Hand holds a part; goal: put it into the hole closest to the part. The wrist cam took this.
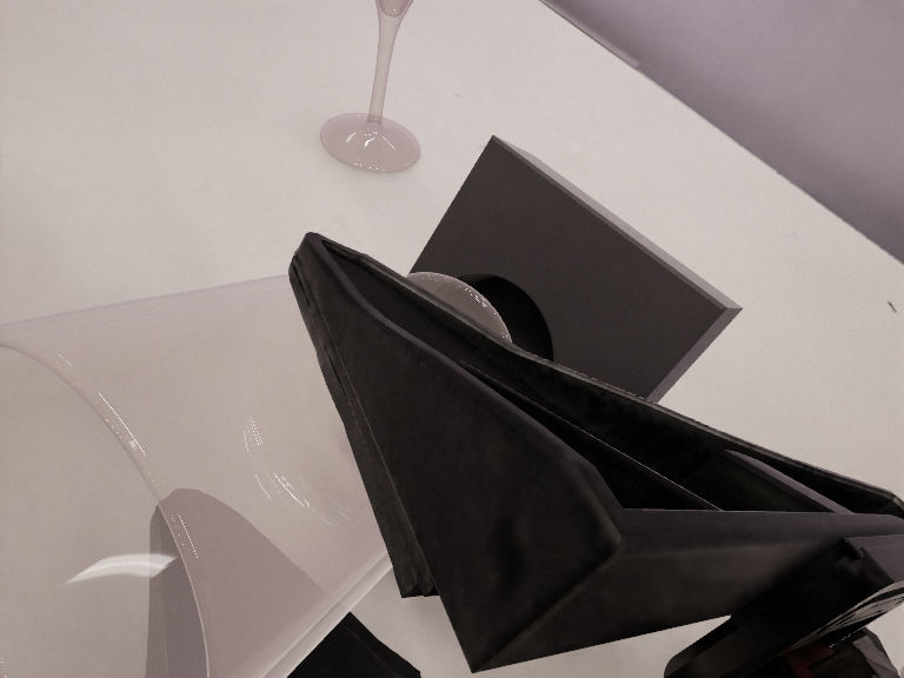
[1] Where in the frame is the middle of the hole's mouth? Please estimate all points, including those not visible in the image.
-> (476, 356)
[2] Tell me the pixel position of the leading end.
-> (434, 361)
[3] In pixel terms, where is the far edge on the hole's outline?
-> (411, 365)
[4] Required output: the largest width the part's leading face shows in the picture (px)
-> 180
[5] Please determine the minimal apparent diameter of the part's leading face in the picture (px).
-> 151
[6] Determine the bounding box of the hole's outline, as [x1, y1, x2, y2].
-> [410, 273, 552, 439]
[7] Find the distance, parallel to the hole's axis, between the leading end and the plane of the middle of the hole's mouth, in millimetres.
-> 26 mm
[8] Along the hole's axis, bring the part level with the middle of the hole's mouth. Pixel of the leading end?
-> (477, 356)
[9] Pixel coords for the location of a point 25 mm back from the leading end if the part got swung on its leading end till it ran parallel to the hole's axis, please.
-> (380, 368)
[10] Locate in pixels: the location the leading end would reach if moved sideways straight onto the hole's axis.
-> (433, 362)
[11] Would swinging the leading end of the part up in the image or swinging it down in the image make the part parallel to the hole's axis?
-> down
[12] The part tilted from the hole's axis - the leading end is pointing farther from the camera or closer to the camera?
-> farther
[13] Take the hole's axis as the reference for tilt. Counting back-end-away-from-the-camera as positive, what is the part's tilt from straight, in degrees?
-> -4.8 degrees
